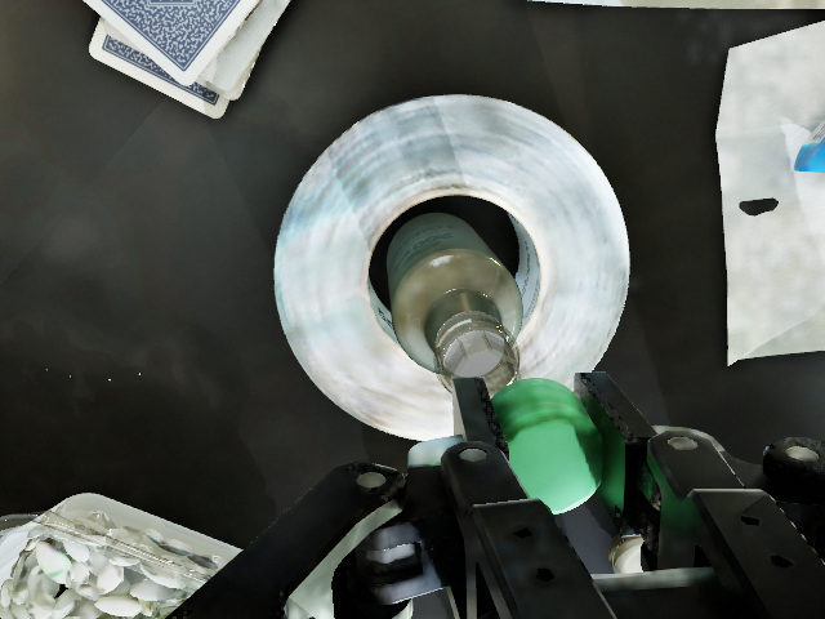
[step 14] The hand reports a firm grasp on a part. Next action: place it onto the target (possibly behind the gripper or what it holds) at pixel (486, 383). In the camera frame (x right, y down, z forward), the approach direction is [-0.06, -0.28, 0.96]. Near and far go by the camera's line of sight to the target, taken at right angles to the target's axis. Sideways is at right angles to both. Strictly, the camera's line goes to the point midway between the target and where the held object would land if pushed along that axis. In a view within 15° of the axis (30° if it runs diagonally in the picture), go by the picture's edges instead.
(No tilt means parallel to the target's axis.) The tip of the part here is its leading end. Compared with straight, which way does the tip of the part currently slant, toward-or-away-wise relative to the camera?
Toward the camera
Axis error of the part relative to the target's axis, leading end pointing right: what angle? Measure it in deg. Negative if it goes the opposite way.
+2
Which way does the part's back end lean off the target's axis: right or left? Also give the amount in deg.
2° left
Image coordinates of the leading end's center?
(532, 425)
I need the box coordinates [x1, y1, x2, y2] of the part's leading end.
[479, 377, 584, 471]
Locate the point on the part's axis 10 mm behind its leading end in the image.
(541, 447)
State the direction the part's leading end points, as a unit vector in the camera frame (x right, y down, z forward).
[-0.05, -0.33, 0.94]
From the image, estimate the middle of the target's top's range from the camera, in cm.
19.3 cm
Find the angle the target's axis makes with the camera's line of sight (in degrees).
24
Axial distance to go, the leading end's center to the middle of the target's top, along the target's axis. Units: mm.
26.9 mm
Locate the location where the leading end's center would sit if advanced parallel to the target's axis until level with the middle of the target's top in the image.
(510, 382)
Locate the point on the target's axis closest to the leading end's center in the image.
(504, 426)
